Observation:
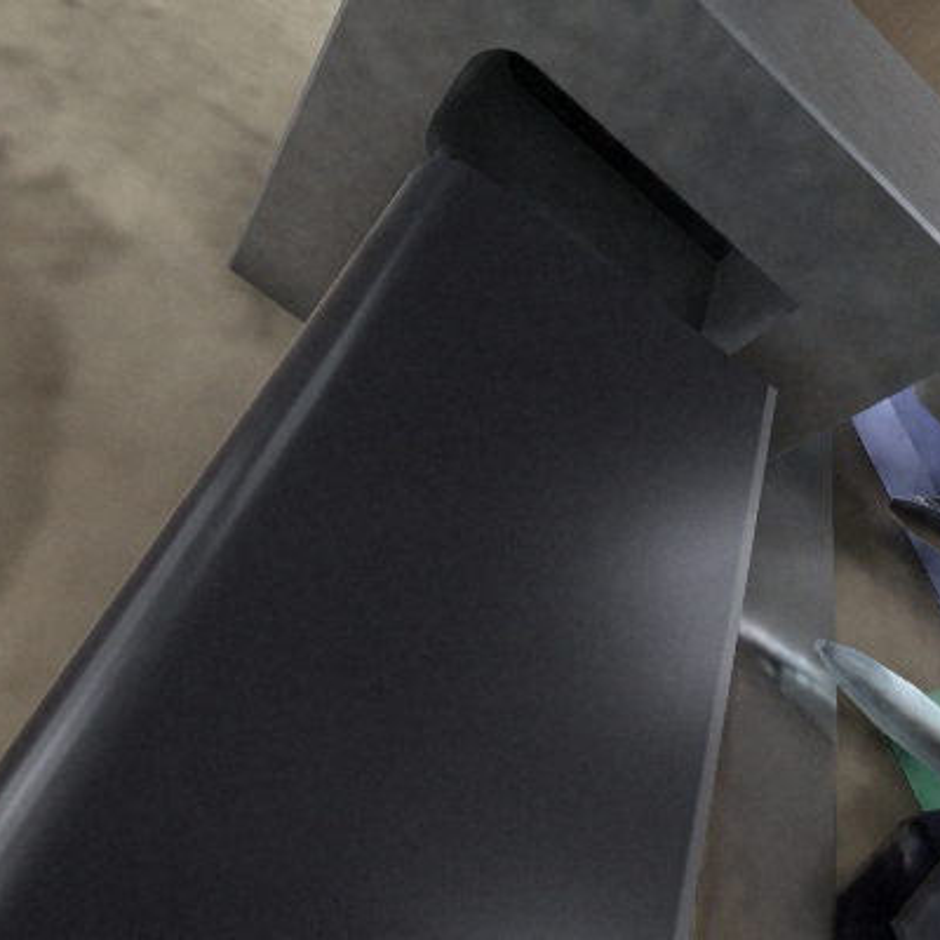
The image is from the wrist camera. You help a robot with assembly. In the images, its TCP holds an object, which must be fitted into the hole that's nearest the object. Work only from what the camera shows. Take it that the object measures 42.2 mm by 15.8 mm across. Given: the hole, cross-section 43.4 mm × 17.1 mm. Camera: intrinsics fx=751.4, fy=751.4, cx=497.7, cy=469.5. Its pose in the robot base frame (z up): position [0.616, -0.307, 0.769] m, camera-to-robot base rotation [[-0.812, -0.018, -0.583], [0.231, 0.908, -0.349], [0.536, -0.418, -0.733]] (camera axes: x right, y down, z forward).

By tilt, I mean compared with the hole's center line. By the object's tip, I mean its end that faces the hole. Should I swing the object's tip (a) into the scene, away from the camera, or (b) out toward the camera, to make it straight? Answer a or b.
a

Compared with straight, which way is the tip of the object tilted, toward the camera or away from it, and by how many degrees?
Toward the camera, 5°

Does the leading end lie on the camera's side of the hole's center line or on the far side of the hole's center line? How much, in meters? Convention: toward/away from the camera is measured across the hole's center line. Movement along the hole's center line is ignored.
far side, 0.0036 m

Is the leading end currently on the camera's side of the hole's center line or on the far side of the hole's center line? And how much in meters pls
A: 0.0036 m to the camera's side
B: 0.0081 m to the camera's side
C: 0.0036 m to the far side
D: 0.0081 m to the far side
C

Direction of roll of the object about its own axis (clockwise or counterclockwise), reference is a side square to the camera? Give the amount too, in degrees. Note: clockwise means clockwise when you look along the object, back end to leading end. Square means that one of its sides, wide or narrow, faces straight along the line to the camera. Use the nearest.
clockwise, 17°

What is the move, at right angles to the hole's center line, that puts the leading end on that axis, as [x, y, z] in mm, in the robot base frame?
[1.4, -1.1, 3.1]

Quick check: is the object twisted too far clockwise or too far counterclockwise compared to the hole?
counterclockwise

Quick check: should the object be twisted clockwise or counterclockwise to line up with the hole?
clockwise

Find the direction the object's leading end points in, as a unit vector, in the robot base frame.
[-0.57, -0.82, 0.09]
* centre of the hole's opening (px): [603, 229]
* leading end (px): [571, 316]
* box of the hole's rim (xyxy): [409, 23, 800, 384]
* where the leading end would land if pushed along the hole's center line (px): [597, 257]
